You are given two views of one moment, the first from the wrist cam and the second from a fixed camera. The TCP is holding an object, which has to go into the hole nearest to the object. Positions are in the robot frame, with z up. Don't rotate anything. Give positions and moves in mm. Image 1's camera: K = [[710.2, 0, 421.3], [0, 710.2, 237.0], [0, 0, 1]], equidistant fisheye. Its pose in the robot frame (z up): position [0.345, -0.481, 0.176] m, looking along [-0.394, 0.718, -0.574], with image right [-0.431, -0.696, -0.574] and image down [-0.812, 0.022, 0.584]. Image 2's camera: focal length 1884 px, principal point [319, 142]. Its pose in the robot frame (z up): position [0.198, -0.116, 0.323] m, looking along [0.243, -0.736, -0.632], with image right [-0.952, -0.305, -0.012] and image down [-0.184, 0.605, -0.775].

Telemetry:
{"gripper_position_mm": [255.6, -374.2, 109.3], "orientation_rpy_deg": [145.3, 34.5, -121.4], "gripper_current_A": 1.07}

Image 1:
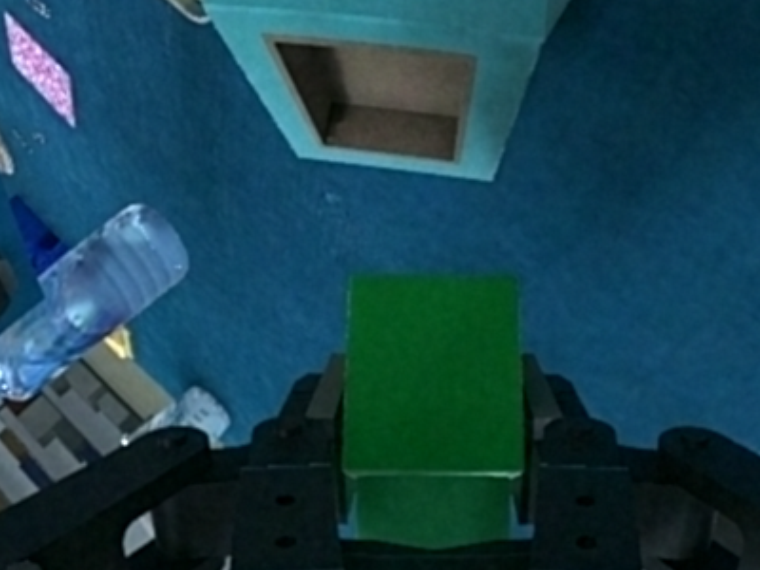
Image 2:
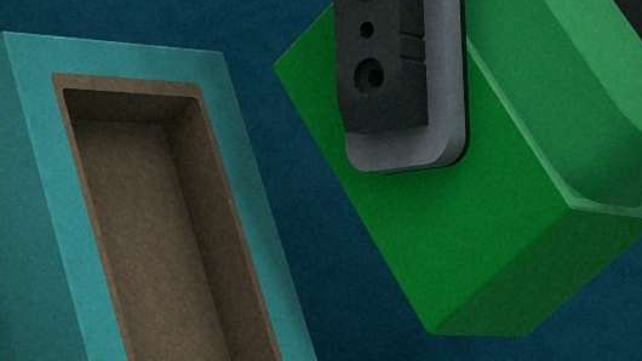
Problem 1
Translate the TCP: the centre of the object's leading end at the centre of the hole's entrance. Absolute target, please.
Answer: [299.2, -369.8, 91.3]

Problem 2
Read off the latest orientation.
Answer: [145.3, 34.5, -121.4]
